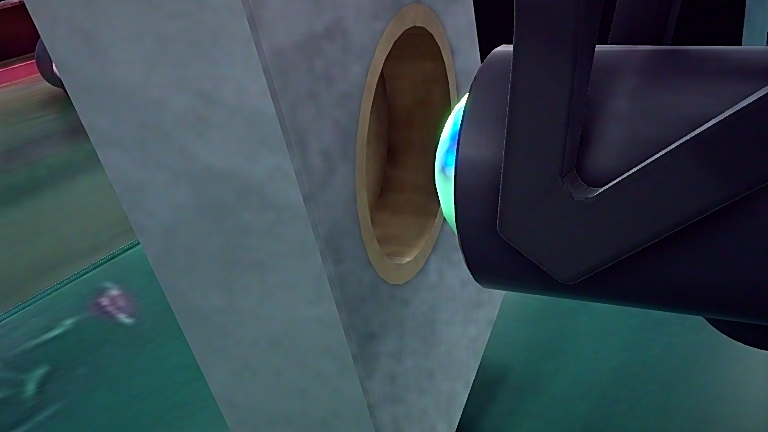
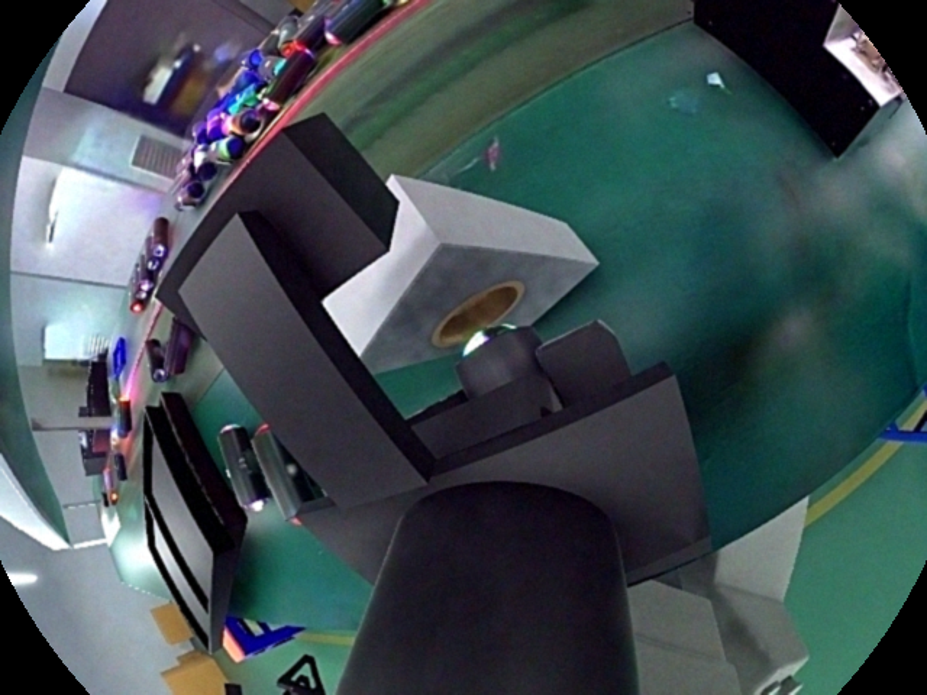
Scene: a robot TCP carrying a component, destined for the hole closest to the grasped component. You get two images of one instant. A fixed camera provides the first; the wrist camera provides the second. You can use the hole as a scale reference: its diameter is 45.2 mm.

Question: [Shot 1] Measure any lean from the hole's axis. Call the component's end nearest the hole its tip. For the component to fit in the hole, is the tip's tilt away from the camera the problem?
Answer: Yes
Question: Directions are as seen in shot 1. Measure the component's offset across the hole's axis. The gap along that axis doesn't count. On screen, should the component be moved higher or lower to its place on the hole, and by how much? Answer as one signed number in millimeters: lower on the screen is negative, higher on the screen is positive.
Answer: +2.9 mm
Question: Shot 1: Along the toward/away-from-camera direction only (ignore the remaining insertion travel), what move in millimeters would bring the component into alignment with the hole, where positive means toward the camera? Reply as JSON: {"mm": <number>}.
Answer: {"mm": -1.9}
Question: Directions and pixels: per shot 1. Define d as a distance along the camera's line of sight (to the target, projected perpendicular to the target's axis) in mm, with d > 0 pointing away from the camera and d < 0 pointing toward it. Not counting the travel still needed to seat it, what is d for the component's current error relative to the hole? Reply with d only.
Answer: -1.9
